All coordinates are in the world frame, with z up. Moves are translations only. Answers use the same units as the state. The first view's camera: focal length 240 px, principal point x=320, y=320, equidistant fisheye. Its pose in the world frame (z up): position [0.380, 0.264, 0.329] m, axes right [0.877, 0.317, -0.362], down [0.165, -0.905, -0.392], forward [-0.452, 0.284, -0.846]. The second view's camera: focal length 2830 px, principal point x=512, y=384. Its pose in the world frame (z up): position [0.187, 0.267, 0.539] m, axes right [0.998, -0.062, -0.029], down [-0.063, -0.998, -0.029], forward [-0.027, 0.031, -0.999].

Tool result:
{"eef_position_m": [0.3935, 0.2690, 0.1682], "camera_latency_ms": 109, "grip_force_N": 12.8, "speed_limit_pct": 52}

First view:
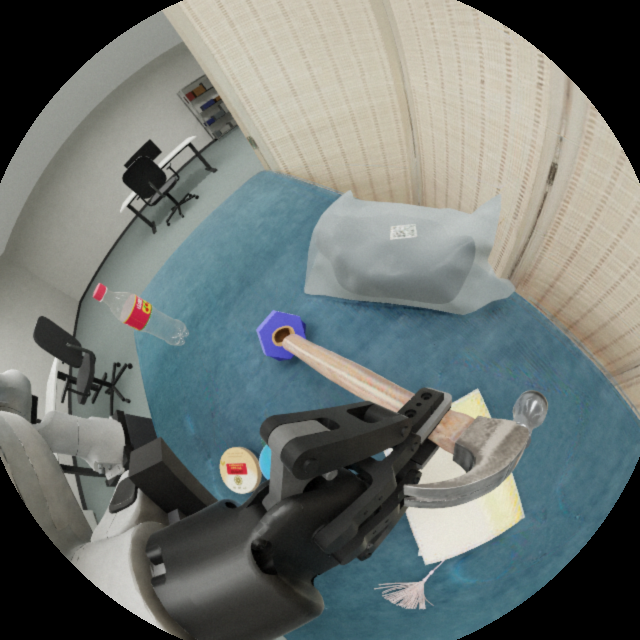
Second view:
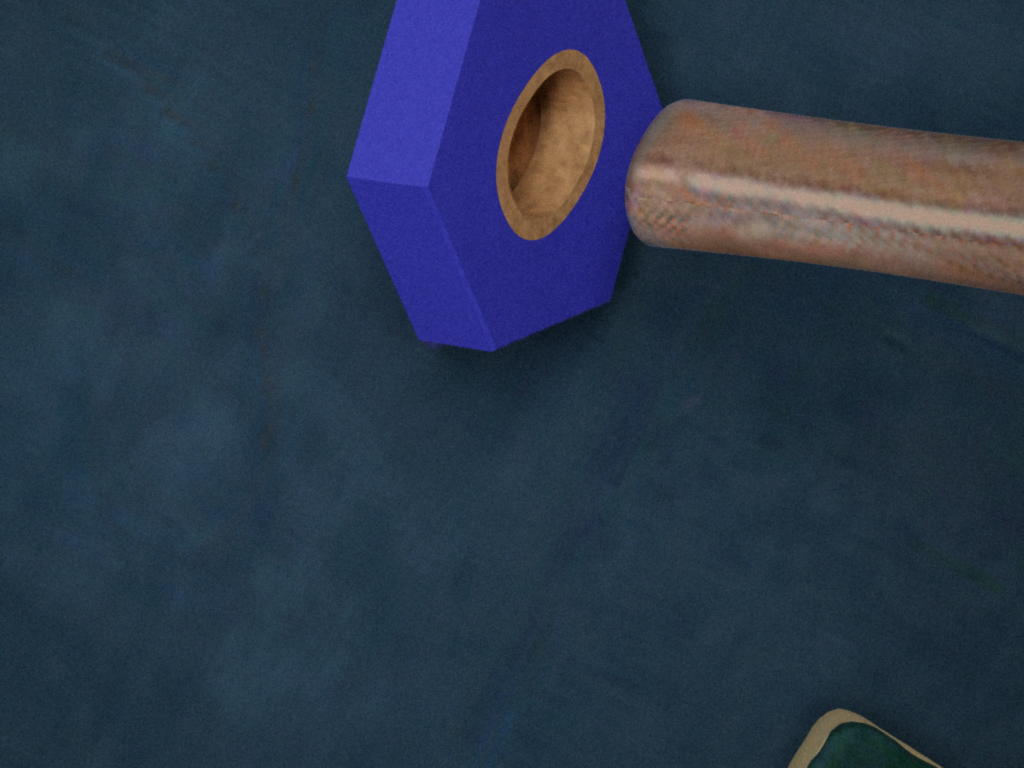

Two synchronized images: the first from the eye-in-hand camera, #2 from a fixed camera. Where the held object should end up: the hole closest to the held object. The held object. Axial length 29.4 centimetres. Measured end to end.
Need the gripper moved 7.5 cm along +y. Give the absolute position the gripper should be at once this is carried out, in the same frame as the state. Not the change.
[0.3935, 0.3440, 0.1682]

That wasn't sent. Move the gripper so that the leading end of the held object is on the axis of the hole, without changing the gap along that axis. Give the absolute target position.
[0.3909, 0.2713, 0.1734]
